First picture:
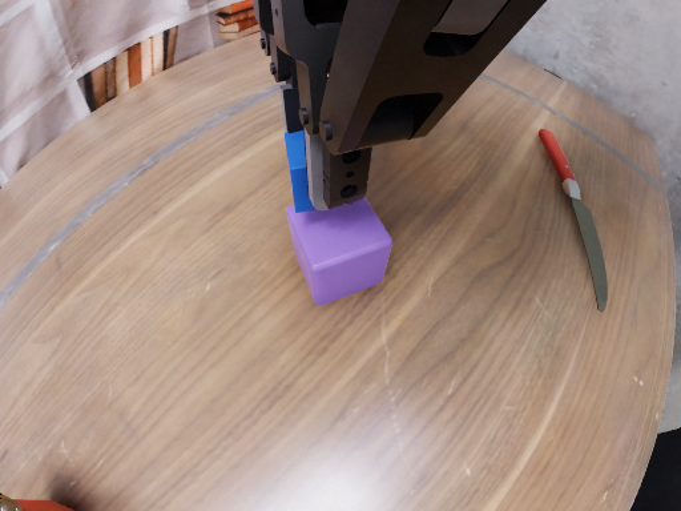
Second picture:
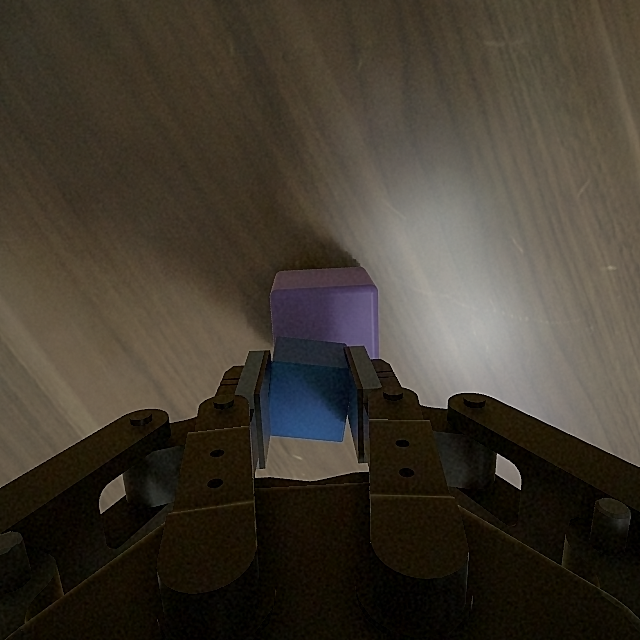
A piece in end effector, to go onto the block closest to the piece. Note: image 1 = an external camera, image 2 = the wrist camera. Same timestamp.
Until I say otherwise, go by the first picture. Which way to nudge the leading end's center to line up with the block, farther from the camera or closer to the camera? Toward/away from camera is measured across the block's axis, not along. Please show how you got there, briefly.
The first picture: leading end at [319, 189], block at [337, 222]
The second picture: leading end at [307, 372], block at [326, 340]
Let g be the gap along the axis, d the offset away from the first picture's camera, and s the offset to the right in the first picture
s ≈ -7.7 mm
In the first picture it looks 14.9 mm out along the axis: 0.64 g + 0.77 d + 0.03 s = 14.9
In the second picture it looks -8.2 mm across the axis (right is positive): -0.91 d + 0.41 s = -8.2
Solving: g = 17.0 mm, d = 5.5 mm
So: closer
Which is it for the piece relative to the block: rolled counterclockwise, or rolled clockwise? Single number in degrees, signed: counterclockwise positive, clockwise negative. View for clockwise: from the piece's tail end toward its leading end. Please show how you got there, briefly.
Across its leading end, its midline runs from [292, 193] to [346, 185]
Matched to the block, that would run from [293, 196] to [345, 182]
So it's rolled about 10° clockwise
So: -10
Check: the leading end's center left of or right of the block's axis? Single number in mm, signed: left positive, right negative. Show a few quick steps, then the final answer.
Leading end at [319, 189], block at [337, 222]
Gap along the axis ≈ 17.2 mm
Pushed straight on, it lands at [321, 214]
Its miss has a component of 15.9 px left
Scale that way ≈ 2.05 px/mm
Offset = 15.9 / 2.05 = 7.8 mm
So: +7.8
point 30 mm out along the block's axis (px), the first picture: [337, 175]
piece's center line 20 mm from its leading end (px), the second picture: [308, 396]
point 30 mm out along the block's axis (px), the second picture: [330, 371]
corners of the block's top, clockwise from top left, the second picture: [270, 292], [377, 287], [378, 385], [278, 391]
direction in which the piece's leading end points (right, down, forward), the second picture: [-0.04, -0.28, 0.96]
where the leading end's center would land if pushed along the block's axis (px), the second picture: [307, 354]
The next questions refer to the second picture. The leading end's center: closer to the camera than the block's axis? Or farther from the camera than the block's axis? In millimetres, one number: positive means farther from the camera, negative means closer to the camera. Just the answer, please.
+5.3
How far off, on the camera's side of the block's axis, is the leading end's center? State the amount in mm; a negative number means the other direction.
-5.3
